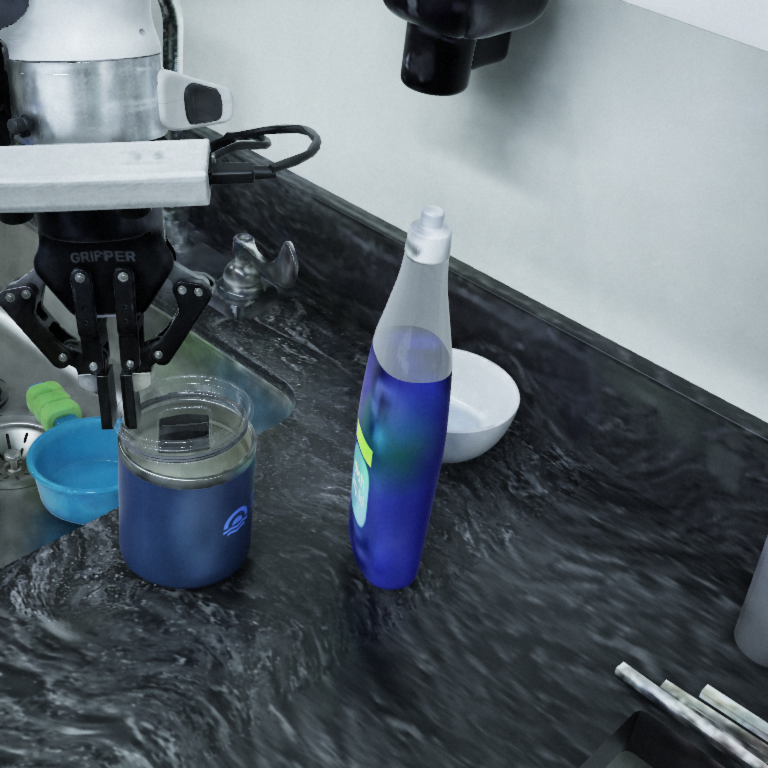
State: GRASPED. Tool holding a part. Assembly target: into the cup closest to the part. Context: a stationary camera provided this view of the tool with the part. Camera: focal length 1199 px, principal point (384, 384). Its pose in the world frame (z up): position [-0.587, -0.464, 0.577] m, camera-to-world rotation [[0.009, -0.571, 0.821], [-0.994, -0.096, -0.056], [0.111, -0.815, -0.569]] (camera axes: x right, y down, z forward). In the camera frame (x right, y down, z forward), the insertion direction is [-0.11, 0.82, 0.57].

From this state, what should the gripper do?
Tilt the part's upper end 6° to the right and 5° toward the viewer, pivoting on its bottom. Move the part 1.7 mm to the right and 3.7 mm away from the viewer. Then slide it straight in.
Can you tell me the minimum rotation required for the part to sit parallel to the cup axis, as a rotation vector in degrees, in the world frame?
[7, -5, 0]
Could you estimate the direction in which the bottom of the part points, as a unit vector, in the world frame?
[-0.08, -0.11, -0.99]
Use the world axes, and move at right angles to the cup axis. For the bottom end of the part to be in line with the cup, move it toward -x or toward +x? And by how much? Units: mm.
3.9 mm +x
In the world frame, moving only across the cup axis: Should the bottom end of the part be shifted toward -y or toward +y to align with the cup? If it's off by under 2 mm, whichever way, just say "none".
none
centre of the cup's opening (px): (187, 436)
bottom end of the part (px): (185, 431)
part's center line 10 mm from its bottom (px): (183, 418)
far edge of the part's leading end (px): (186, 399)
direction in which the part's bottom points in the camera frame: [0.00, 0.86, 0.50]
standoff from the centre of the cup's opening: 6.8 mm
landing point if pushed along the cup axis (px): (185, 439)
